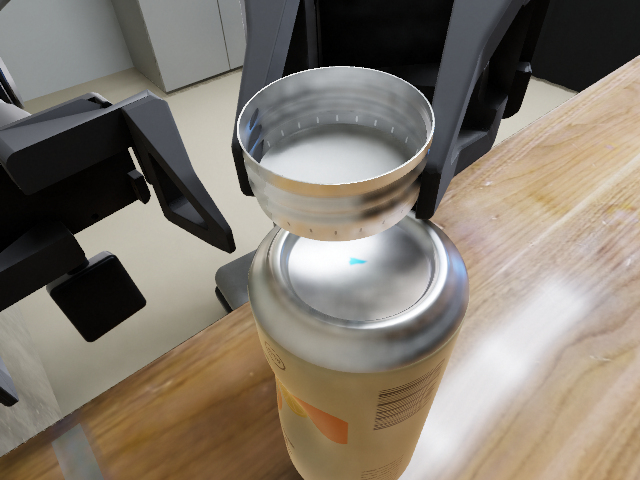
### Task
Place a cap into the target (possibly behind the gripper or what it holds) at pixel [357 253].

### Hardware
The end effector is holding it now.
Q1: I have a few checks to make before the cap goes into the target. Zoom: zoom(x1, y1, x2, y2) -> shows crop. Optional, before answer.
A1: zoom(150, 80, 510, 440)
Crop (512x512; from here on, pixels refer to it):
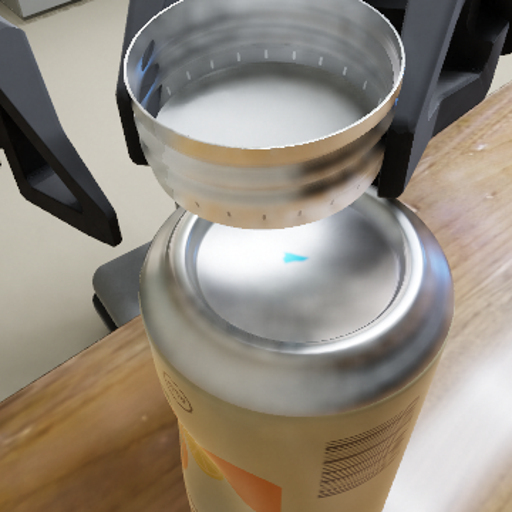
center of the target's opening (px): [295, 247]
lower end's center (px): [266, 143]
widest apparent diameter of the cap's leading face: 234 px
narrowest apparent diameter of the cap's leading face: 162 px
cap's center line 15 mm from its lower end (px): [262, 64]
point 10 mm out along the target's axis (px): [297, 212]
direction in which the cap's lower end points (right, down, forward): [0.06, 0.63, 0.77]
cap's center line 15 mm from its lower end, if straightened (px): [265, 60]
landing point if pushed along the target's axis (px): [266, 269]
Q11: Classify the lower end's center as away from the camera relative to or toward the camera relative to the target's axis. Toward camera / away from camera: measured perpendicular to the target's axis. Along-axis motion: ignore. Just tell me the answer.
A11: toward
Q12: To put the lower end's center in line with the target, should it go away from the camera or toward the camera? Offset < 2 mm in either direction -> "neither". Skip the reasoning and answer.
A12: away
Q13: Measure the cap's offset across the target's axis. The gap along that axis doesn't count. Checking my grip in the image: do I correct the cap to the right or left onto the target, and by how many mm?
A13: Right, 5.7 mm
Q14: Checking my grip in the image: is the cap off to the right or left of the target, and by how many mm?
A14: Left, 5.7 mm
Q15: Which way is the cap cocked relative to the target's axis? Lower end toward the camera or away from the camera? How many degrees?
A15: away, 4°
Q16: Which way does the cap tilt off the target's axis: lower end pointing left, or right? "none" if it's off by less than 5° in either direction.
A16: none
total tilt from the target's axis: 5°
